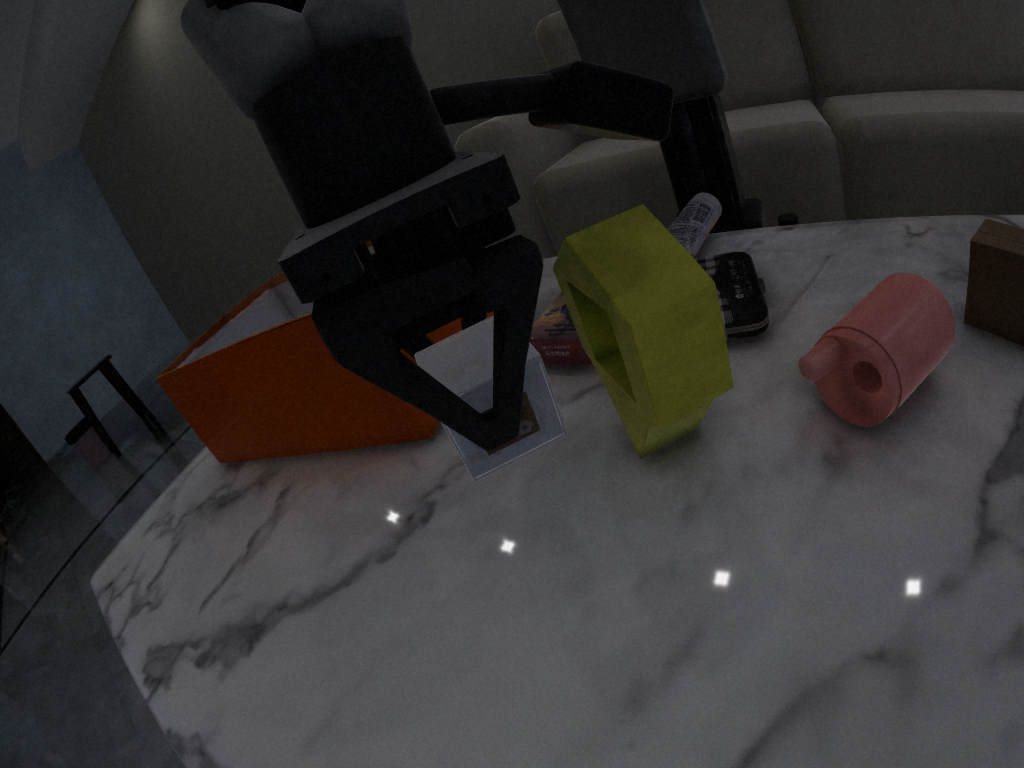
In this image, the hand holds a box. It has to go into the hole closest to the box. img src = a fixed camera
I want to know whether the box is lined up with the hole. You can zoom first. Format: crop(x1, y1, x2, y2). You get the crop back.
crop(410, 200, 670, 460)
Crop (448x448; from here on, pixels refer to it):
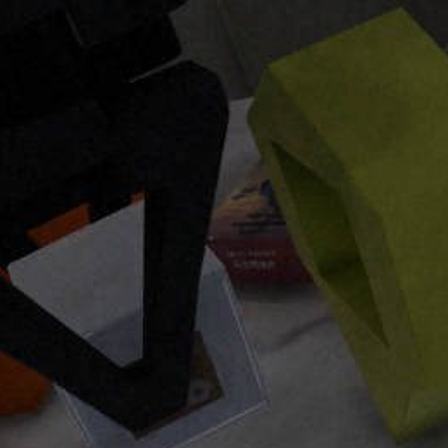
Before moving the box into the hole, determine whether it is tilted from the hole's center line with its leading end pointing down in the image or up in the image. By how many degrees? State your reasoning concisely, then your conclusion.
Leading end at (216, 295)
30 mm back along its center line: (106, 349)
If it were straight, that would be at (106, 349)
The difference has a component of 0.6 px up in the image
At about 4.1 px/mm, that's 0.6 / 4.1 = 0.1 mm
Its rear end leans asin(0.1 / 30) = 0° that way
=> 0°
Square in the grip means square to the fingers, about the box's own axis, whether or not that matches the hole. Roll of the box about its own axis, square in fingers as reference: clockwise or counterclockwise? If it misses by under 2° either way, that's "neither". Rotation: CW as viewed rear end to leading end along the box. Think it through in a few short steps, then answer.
Across its leading end, its midline runs from (190, 224) to (239, 358)
Square in the fingers, that would run from (188, 221) to (241, 361)
So it's rolled about 4° clockwise
=> Clockwise
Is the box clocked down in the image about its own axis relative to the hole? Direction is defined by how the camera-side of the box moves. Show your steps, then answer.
Across its leading end, its midline runs from (190, 224) to (239, 358)
Matched to the hole, that would run from (187, 220) to (242, 362)
So it's rolled about 6° down in the image
=> Yes
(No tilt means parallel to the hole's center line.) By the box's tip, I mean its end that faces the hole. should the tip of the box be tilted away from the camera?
no
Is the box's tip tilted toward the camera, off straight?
No.
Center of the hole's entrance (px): (328, 239)
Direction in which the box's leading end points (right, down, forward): [0.89, -0.44, 0.09]
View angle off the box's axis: 81°
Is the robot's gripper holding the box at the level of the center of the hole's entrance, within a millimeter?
No
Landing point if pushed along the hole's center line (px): (328, 239)
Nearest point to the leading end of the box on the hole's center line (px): (216, 295)
